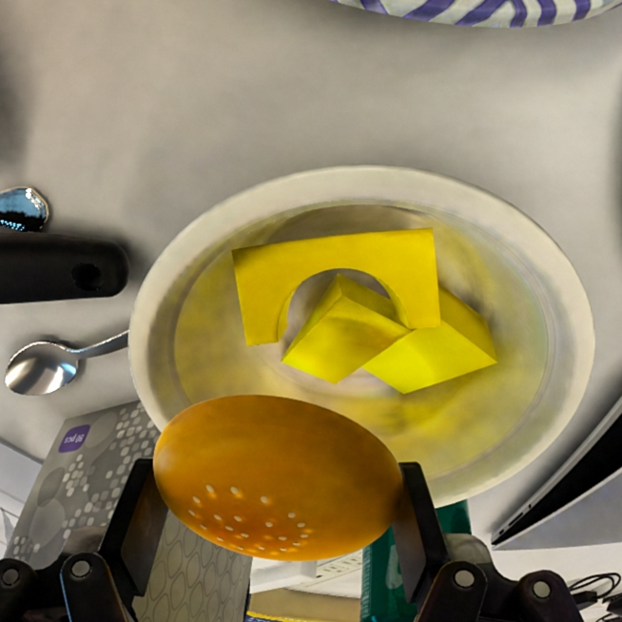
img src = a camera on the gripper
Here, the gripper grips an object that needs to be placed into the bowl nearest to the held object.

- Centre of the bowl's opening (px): (363, 411)
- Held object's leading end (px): (277, 479)
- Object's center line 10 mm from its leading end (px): (273, 508)
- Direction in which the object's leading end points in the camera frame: [0.10, -0.69, 0.72]
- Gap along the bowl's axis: 23 mm
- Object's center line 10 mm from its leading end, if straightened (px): (273, 509)
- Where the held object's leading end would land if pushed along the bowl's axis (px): (286, 420)
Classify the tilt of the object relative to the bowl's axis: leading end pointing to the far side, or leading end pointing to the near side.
Far side
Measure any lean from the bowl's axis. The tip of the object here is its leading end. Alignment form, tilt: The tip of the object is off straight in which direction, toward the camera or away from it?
The tip is off straight by 3° away from the camera.
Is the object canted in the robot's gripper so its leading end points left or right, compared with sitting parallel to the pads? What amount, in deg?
6° right
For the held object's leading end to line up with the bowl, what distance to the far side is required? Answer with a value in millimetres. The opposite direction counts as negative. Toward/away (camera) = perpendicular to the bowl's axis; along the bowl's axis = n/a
-8
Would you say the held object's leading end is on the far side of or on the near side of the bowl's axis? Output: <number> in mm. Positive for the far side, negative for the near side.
+8
